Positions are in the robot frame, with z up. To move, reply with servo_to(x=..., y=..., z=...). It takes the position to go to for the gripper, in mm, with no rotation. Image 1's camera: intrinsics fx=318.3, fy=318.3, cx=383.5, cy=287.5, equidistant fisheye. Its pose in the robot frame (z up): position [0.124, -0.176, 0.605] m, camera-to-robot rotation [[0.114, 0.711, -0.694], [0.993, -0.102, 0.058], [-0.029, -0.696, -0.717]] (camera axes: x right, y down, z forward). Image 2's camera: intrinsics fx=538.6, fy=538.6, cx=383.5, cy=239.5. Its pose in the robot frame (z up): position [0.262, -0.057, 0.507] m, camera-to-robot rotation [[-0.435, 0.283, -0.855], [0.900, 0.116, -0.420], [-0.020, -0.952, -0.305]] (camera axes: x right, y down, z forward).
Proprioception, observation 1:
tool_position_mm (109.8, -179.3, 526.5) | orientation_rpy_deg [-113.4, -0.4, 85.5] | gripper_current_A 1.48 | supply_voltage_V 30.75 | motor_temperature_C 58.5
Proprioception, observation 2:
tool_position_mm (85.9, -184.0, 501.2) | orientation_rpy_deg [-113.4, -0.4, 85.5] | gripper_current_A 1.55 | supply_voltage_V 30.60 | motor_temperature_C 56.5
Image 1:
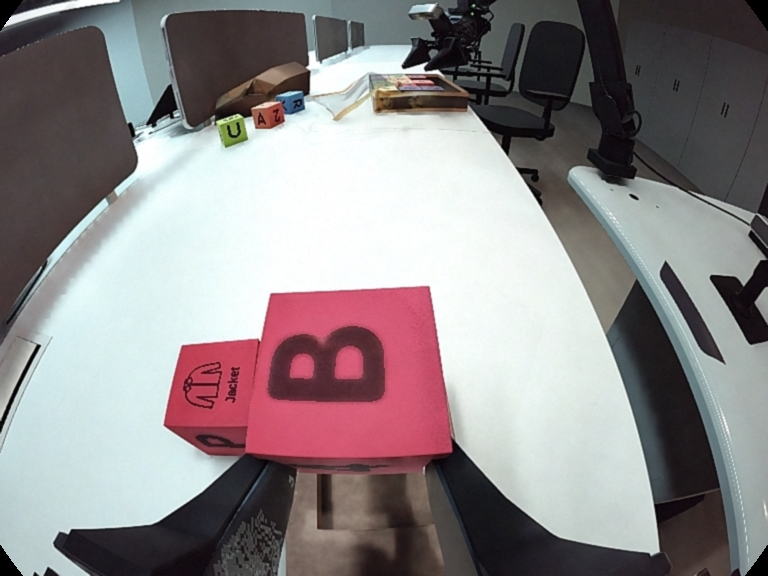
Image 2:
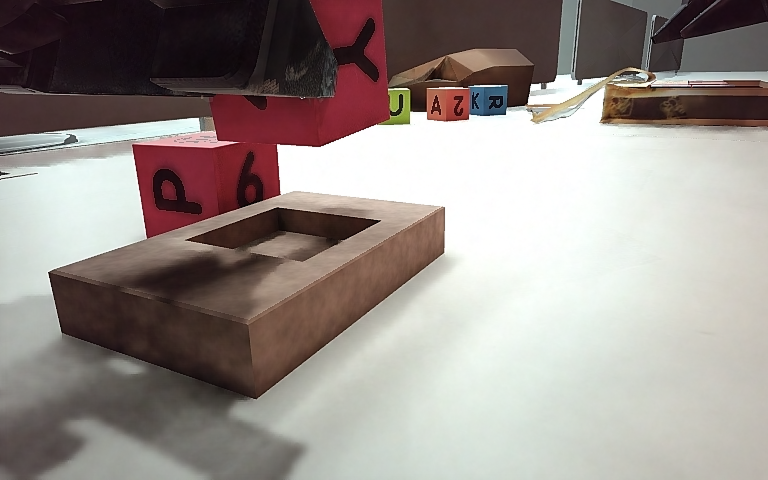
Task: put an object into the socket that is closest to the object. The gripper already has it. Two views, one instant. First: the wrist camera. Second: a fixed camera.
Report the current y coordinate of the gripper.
-184.0
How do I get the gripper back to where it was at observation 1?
servo_to(x=109.8, y=-179.3, z=526.5)
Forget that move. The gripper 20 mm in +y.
servo_to(x=85.9, y=-164.0, z=501.2)
